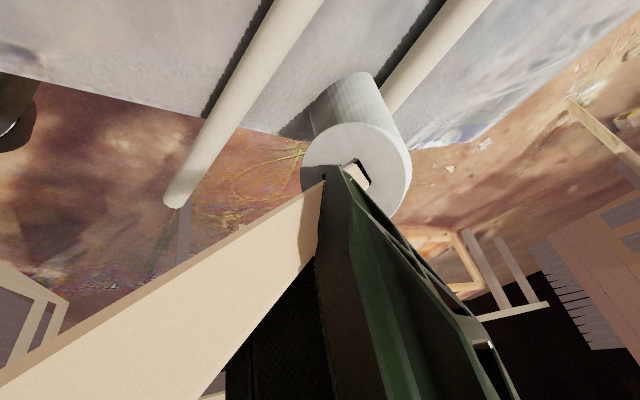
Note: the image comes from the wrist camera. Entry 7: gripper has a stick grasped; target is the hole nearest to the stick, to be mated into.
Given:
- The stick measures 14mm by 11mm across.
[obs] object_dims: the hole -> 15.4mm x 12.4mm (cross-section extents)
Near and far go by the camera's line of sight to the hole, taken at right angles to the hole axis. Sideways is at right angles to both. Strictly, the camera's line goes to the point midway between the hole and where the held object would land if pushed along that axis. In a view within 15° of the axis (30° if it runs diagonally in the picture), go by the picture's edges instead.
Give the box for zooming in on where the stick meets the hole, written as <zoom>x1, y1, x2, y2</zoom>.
<zoom>260, 110, 390, 240</zoom>
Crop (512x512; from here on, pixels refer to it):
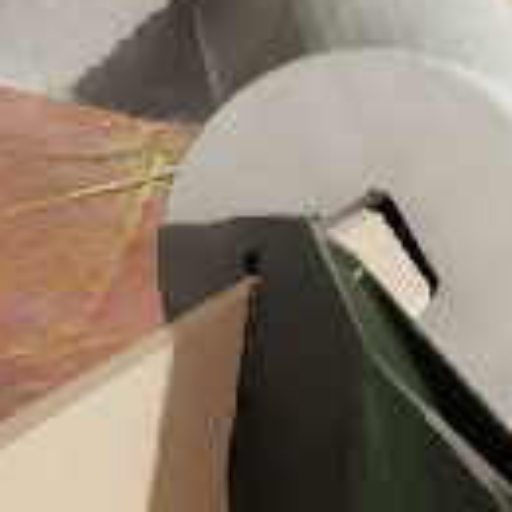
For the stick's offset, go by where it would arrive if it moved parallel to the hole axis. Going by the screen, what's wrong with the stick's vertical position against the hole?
It's low
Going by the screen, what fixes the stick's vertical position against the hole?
Bring it higher
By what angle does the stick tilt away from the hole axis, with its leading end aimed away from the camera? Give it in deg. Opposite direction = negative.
0.7
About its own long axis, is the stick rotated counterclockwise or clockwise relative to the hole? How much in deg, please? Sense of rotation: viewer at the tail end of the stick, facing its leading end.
counterclockwise, 4.0°
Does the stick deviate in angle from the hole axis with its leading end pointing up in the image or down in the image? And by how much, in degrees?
up, 3.8°
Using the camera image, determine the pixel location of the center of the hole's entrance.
x=349, y=274
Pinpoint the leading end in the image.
x=347, y=288
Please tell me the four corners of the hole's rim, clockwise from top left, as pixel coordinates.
x=260, y=257, x=383, y=182, x=444, y=291, x=318, y=359
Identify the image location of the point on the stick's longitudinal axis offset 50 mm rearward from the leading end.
x=133, y=467
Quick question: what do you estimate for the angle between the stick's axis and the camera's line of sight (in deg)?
18.3°
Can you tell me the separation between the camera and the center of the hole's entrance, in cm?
10.7 cm
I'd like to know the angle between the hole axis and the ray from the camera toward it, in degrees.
18.1°
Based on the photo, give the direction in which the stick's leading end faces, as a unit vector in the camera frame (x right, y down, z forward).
[0.34, -0.26, 0.90]
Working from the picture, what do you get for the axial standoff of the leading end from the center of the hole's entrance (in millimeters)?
2.5 mm
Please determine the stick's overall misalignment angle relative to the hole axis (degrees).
3.9°
